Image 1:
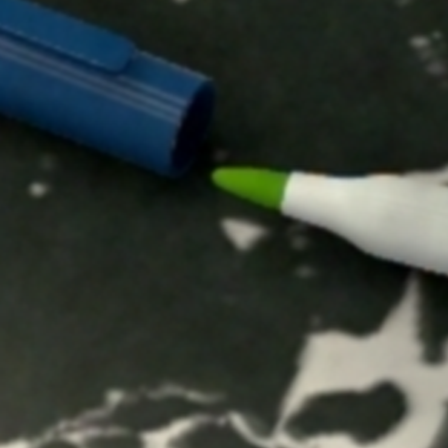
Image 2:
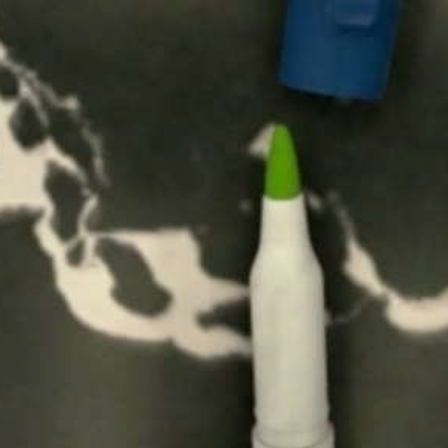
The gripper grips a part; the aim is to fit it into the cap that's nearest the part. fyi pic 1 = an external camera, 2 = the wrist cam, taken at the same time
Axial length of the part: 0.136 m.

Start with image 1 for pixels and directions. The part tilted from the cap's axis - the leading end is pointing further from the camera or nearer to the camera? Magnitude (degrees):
5 degrees nearer

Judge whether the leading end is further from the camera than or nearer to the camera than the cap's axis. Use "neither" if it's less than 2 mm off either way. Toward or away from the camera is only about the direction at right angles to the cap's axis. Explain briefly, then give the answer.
Image 1: leading end at (212, 175), cap at (193, 128)
Image 2: leading end at (280, 125), cap at (331, 88)
Let g be the gap along the axis, d the offset away from image 1's camera, and s the offset downward in image 1
s ≈ 3.6 mm
In image 1 it looks 3.5 mm out along the axis: 0.96 g + 0.29 d = 3.5
In image 2 it looks -4.6 mm across the axis (right is positive): 0.45 d - 0.89 s = -4.6
Solving: g = 4.6 mm, d = -3.1 mm
So: Nearer

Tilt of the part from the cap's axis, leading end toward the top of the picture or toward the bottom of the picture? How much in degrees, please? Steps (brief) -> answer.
Leading end at (212, 175)
20 mm back along its center line: (412, 221)
If it were straight, that would be at (401, 249)
The difference has a component of 29.4 px toward the top of the picture
At about 10.4 px/mm, that's 29.4 / 10.4 = 2.8 mm
Its tail end leans asin(2.8 / 20) = 8° that way, so its leading end points toward the bottom of the picture
So: 8 degrees down

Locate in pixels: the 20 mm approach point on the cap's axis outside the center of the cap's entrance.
(376, 199)

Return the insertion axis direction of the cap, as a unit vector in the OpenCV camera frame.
[-0.86, -0.35, 0.38]

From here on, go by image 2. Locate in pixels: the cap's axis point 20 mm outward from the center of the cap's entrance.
(303, 266)

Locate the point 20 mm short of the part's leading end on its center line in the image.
(287, 301)

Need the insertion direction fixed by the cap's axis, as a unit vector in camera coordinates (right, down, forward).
[0.14, -0.85, -0.51]

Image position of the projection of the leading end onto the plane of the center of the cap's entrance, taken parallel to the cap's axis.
(286, 83)

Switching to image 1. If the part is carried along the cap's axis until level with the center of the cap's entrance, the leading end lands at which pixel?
(172, 159)
